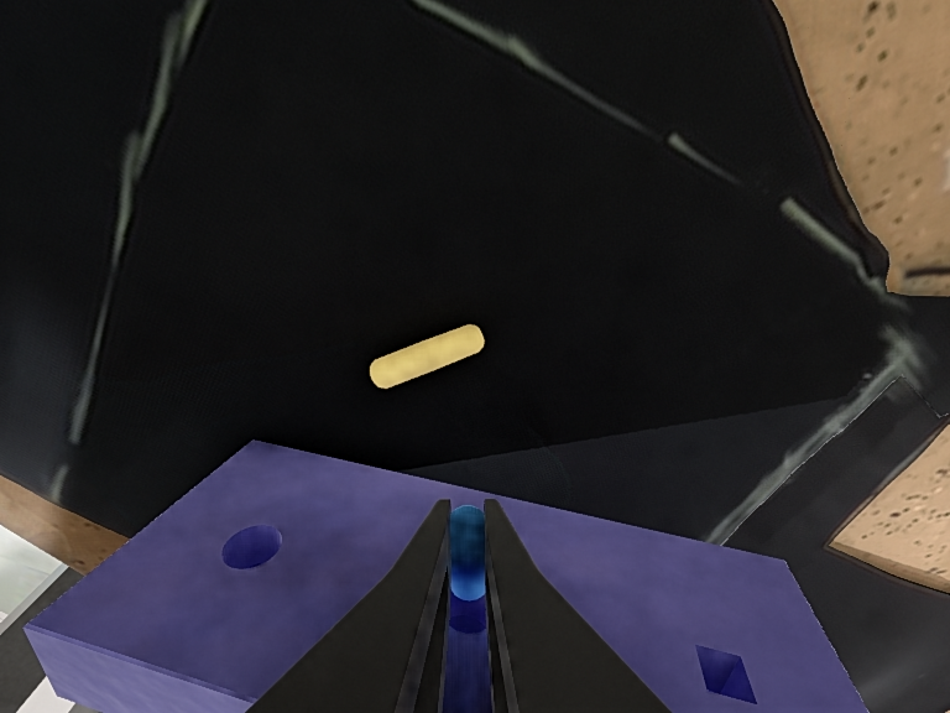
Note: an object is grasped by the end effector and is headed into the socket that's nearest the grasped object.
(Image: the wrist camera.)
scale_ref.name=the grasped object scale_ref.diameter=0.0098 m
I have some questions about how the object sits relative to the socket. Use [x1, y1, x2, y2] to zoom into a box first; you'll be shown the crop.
[390, 460, 600, 670]
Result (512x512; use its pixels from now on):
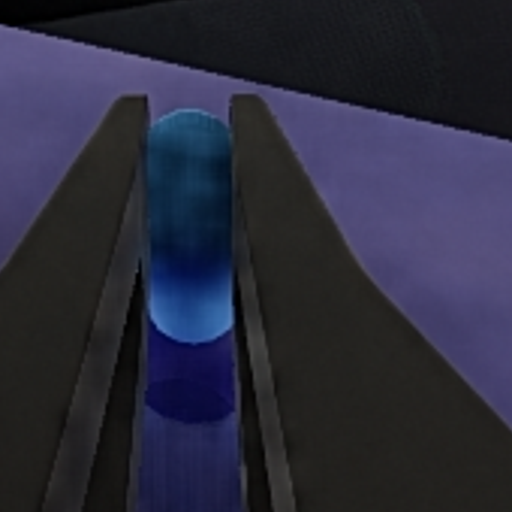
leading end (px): (195, 310)
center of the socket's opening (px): (191, 351)
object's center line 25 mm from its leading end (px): (187, 134)
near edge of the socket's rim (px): (182, 423)
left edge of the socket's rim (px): (120, 338)
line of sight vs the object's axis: 36.9 degrees
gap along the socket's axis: 2.4 mm
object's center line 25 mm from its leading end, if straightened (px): (219, 132)
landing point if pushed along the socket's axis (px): (193, 326)

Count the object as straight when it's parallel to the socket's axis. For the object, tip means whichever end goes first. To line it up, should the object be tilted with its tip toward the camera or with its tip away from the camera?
Tilt it 1.8° with its tip toward the camera.

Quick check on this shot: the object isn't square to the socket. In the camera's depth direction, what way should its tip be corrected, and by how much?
Toward the camera, 1.8°

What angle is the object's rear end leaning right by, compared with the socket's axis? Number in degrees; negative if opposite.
-7.1

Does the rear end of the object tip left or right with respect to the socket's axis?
left

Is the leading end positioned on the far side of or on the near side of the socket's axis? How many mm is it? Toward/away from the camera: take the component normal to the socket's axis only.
far side, 2.9 mm
